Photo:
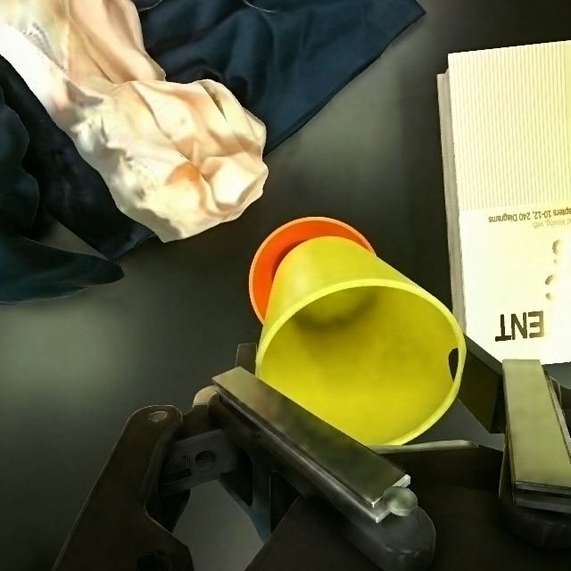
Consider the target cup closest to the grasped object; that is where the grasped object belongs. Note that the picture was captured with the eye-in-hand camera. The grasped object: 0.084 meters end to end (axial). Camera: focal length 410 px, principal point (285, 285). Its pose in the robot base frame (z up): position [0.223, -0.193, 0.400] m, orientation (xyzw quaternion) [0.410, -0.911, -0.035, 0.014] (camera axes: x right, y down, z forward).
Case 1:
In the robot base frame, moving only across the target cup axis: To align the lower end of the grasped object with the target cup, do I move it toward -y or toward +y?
+y
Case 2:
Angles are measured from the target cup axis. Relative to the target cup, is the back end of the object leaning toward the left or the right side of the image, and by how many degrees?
Toward the right side, 4 degrees
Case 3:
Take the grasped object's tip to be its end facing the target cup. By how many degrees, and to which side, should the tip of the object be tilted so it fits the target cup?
4° to the right
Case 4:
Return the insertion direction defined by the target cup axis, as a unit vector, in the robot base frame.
[0.00, 0.00, -1.00]
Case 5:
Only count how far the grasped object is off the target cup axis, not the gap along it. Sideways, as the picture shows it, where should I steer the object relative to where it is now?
Further left
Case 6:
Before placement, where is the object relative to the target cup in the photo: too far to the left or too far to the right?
It's too far to the right.
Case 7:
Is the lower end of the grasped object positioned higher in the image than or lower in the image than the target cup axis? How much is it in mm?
Higher, 1 mm
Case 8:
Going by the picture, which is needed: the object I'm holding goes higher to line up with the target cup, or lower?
lower
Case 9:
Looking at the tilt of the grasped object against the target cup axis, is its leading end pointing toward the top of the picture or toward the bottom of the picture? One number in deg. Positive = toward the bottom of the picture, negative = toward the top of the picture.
-20
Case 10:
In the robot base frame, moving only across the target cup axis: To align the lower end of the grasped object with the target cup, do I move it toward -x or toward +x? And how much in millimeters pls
+x, 2 mm
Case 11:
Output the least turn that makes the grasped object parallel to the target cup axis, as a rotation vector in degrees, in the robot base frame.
[10, 18, 0]
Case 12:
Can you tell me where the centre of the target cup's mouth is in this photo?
(315, 284)
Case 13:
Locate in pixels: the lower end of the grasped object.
(324, 283)
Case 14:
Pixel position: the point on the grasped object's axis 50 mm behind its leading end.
(342, 330)
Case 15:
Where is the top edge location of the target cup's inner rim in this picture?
(315, 220)
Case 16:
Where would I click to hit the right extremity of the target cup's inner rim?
(379, 284)
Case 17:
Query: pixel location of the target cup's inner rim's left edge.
(252, 284)
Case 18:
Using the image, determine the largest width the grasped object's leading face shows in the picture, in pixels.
95 px
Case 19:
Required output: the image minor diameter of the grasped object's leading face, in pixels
85 px
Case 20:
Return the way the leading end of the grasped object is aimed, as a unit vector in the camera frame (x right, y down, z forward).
[-0.07, -0.41, 0.91]
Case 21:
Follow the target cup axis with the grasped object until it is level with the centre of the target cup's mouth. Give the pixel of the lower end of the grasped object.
(322, 281)
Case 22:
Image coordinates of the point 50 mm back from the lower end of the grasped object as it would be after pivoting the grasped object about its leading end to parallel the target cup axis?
(335, 291)
